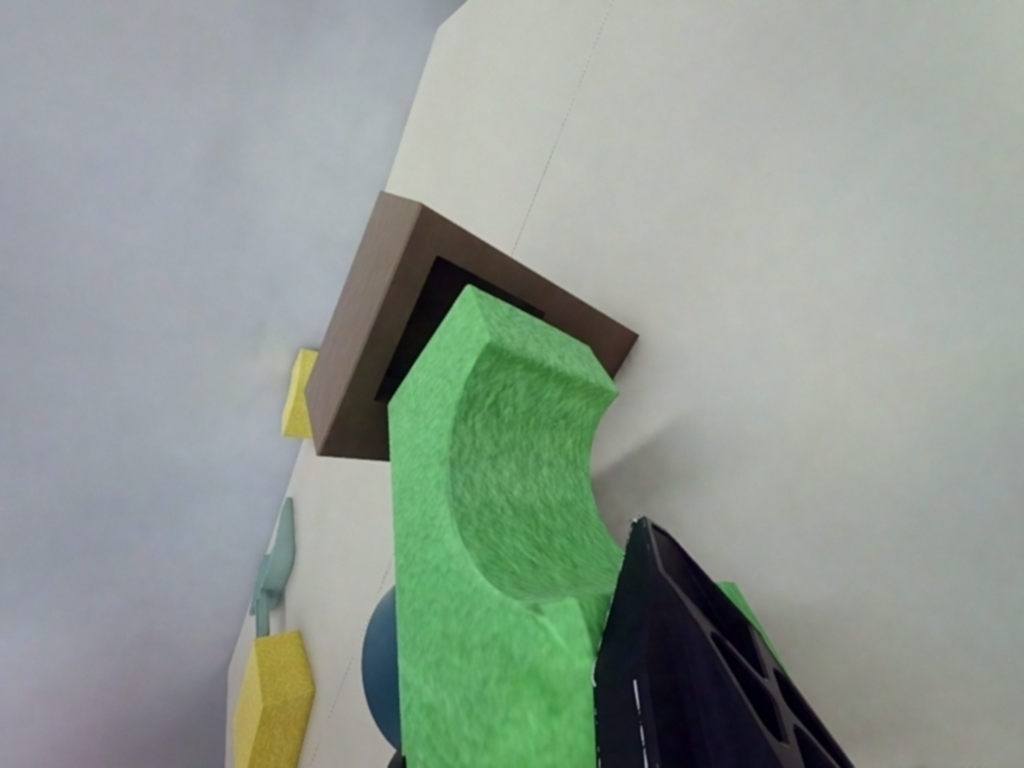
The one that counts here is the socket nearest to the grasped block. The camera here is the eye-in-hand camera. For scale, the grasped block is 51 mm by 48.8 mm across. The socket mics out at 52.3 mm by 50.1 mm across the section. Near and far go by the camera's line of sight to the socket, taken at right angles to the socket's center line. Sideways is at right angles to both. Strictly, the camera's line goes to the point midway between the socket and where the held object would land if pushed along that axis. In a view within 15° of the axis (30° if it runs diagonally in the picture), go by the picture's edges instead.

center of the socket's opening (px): (466, 352)
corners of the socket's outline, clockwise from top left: (436, 254), (546, 311), (487, 422), (373, 400)
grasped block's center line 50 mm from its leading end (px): (534, 514)
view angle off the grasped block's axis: 46°
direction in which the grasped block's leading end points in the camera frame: [-0.25, -0.70, 0.66]
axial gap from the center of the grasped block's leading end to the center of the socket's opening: 17 mm
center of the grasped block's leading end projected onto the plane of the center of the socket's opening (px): (468, 352)
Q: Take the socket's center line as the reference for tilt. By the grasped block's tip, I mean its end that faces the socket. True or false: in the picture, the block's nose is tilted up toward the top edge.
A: True
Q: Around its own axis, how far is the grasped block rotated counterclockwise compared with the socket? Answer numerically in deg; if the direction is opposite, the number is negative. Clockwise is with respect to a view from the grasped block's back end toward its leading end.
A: 1
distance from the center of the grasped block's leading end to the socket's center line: 1 mm
